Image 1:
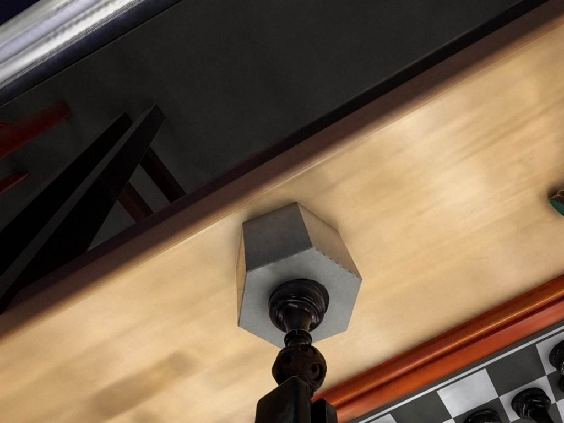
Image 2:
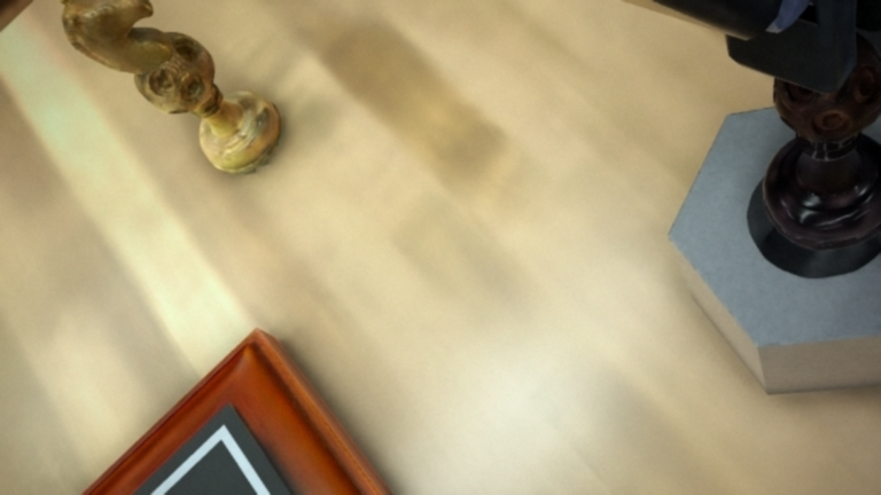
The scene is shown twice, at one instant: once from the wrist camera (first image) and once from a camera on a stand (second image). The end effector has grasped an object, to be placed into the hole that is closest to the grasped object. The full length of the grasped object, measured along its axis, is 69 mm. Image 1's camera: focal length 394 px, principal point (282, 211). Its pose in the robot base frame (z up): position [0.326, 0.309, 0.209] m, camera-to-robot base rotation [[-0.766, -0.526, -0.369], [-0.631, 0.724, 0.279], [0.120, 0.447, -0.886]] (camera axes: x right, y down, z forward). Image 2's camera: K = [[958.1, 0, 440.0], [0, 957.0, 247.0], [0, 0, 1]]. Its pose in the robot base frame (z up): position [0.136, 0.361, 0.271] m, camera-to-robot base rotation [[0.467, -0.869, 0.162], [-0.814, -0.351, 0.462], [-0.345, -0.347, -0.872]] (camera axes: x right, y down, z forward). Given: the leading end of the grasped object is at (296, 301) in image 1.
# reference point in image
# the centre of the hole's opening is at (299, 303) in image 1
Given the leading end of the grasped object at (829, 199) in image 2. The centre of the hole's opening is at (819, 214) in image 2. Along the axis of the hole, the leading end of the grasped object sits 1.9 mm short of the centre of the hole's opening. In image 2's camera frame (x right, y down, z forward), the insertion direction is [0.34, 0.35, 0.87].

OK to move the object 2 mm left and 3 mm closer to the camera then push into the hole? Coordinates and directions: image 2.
Not yet. Tilt the object's rear end 7.4° closer to the camera, pivoting on its leading end. Then make that move, and slide it straight in.
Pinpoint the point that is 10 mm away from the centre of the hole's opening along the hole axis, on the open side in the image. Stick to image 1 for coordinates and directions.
(302, 316)
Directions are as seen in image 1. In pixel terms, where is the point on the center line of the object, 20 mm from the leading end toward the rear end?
(297, 329)
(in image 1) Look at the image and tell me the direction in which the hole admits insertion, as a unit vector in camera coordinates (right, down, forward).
[-0.12, -0.45, 0.89]
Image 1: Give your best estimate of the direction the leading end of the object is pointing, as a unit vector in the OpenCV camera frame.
[0.01, -0.44, 0.90]
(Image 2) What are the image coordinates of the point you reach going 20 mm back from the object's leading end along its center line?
(827, 151)
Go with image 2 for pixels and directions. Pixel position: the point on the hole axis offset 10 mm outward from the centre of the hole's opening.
(818, 197)
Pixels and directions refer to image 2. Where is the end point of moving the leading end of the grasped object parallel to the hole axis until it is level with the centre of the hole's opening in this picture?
(829, 202)
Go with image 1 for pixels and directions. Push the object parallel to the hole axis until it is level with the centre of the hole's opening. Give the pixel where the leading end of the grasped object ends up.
(295, 299)
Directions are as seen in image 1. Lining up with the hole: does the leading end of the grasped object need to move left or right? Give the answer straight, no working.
Right
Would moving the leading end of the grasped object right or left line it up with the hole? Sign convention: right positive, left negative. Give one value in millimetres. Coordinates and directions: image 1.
1
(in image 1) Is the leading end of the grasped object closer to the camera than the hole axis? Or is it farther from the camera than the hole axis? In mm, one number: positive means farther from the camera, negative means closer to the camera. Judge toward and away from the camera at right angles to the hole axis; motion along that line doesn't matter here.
-3
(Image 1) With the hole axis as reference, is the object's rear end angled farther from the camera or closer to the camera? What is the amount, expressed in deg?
2.2° closer
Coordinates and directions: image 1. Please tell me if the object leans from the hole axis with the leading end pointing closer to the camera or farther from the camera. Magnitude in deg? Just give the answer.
2.2° farther
